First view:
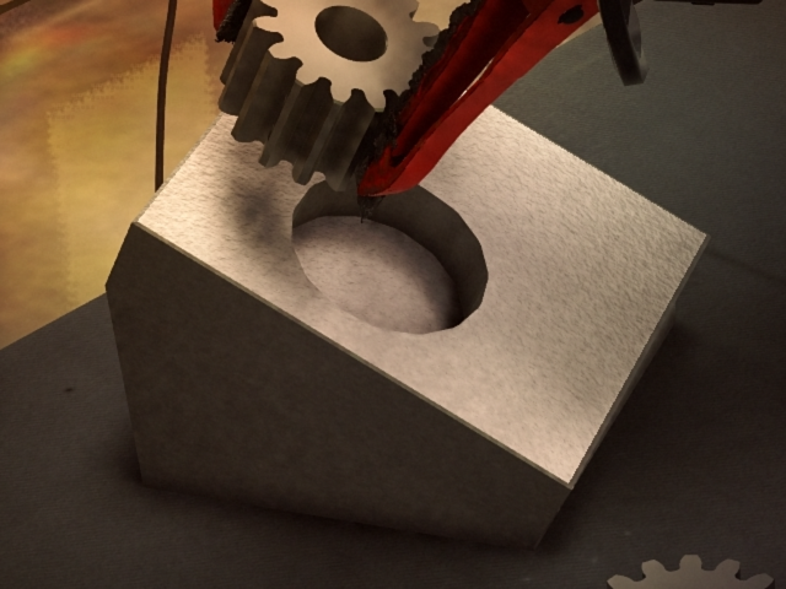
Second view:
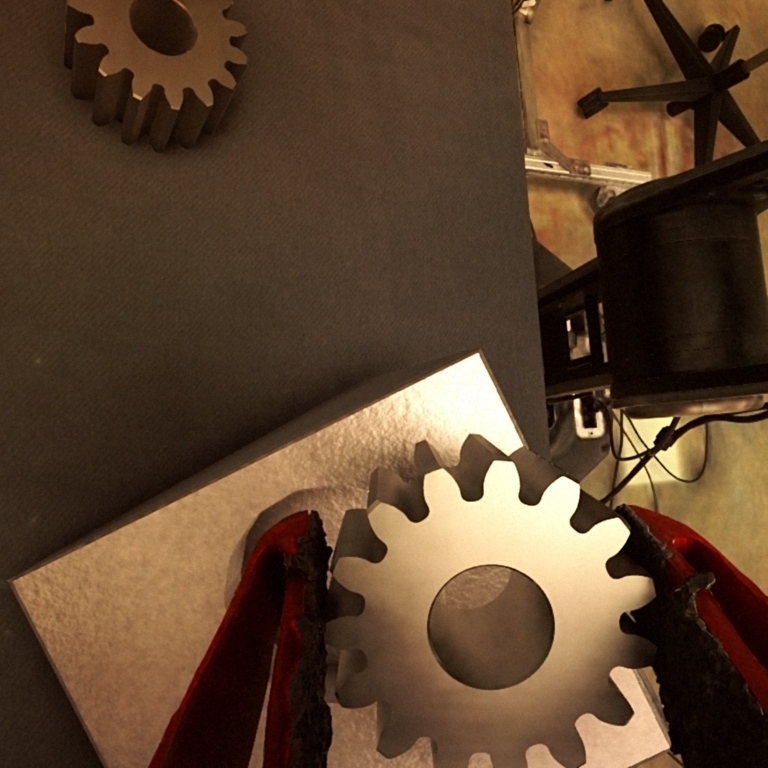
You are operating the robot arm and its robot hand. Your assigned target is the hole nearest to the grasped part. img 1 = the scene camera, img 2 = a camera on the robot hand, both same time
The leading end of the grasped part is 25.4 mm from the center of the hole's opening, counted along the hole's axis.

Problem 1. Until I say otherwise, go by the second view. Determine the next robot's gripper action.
Shift the grasped part 23.5 mm left and 14.6 mm farther from the camera. Then push it straight in.
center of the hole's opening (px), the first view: (390, 251)
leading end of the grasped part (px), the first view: (312, 116)
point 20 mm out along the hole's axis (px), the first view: (421, 191)
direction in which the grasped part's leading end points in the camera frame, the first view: [-0.33, 0.62, 0.71]
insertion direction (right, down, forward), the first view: [-0.33, 0.62, 0.71]
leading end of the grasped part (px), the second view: (465, 562)
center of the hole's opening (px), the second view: (335, 595)
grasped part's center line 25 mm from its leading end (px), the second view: (490, 626)
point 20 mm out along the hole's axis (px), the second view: (325, 637)
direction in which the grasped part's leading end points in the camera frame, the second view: [0.00, -0.04, 1.00]
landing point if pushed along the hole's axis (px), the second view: (450, 522)
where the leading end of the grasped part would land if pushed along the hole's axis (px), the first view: (276, 194)
